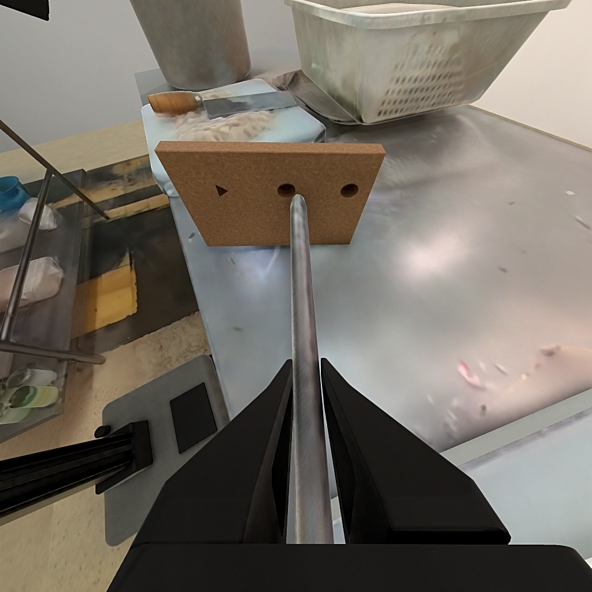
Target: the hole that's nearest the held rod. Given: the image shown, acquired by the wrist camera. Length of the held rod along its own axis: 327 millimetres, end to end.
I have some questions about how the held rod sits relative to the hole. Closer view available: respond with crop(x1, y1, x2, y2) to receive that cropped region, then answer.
crop(240, 140, 340, 240)
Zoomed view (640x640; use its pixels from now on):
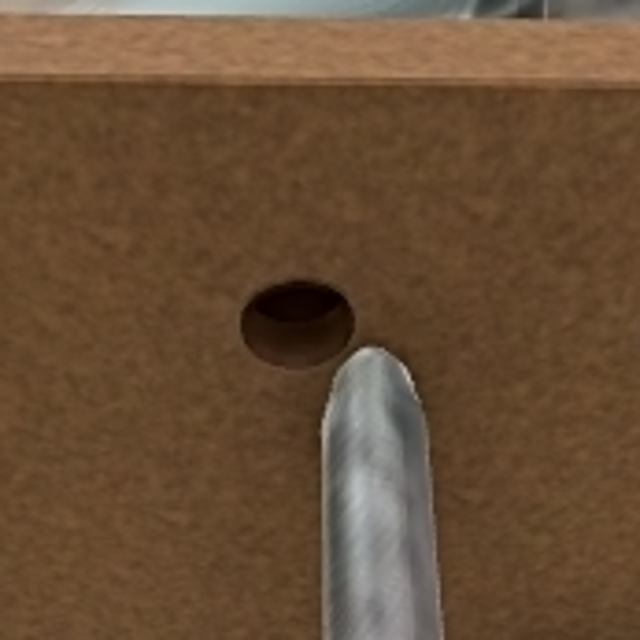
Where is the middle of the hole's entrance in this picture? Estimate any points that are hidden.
(297, 326)
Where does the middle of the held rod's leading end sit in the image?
(370, 360)
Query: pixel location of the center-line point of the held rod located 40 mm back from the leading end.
(382, 573)
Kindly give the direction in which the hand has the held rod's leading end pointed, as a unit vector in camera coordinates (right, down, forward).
[-0.03, -0.91, 0.40]
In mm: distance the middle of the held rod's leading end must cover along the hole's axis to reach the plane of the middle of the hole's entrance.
17.2 mm
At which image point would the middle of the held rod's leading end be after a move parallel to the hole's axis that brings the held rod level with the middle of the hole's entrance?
(364, 289)
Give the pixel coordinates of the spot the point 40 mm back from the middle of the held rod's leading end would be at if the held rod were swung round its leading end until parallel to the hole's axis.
(388, 555)
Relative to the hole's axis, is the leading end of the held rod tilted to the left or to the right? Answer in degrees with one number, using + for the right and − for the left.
1.2
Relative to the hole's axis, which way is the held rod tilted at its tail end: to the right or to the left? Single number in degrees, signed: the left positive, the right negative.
1.2
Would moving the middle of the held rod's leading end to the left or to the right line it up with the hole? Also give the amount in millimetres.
left, 10.6 mm
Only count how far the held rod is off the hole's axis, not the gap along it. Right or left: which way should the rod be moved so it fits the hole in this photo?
left
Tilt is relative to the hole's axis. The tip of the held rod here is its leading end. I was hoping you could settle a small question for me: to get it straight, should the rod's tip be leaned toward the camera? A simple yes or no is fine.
No
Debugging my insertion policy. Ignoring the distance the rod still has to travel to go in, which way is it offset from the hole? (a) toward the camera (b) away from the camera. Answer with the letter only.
a
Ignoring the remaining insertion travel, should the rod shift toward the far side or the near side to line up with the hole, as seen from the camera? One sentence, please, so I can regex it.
It should shift toward the far side.
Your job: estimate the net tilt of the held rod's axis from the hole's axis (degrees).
4.5°
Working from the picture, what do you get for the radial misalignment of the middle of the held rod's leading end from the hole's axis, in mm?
11.7 mm
